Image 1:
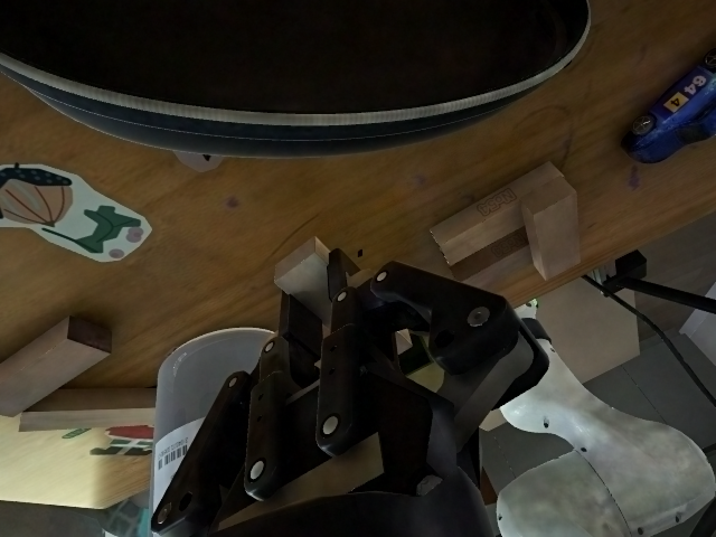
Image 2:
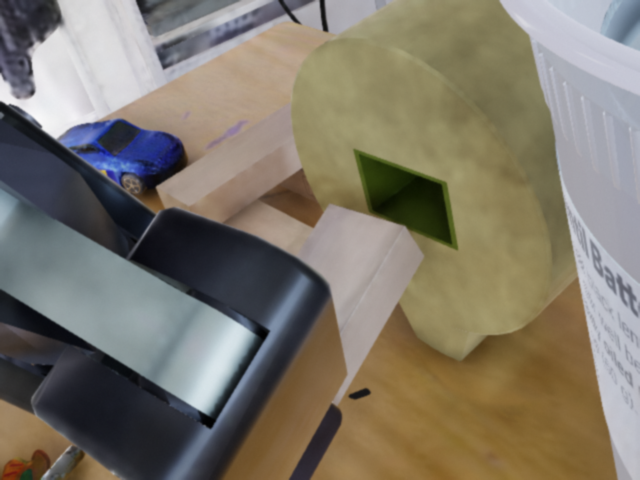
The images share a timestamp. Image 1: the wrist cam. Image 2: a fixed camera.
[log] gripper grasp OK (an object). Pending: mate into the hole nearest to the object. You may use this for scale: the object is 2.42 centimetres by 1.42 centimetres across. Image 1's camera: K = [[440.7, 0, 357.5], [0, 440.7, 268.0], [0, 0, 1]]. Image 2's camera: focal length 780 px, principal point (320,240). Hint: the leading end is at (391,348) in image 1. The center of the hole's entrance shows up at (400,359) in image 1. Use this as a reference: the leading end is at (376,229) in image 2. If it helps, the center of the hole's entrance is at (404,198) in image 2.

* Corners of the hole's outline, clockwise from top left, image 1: (372,356), (416,332), (430,361), (383,386)
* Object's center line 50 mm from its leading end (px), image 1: (331,292)
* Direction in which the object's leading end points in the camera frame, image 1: [0.61, 0.62, 0.50]
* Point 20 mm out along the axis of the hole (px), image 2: (350,241)
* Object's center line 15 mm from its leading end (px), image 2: (347,277)
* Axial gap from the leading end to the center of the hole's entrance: 11 mm
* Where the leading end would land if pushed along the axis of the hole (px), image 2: (405,206)
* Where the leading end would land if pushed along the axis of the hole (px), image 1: (399,354)
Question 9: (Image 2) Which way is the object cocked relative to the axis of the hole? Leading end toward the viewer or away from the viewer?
Toward
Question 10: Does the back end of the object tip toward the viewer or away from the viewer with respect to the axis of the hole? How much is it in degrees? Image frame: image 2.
Away, 8°
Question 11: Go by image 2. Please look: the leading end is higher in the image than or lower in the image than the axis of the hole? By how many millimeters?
Lower, 2 mm
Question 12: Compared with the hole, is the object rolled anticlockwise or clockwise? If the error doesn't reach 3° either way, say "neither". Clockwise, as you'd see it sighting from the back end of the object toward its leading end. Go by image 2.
neither
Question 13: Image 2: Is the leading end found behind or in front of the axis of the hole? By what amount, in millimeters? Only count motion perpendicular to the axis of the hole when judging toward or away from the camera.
Behind, 2 mm
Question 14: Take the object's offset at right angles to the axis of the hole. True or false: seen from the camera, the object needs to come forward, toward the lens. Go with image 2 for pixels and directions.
True
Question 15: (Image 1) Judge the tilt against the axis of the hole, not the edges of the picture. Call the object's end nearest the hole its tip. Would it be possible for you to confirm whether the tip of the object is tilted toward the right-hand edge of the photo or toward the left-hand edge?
It is tilted toward the right-hand edge.
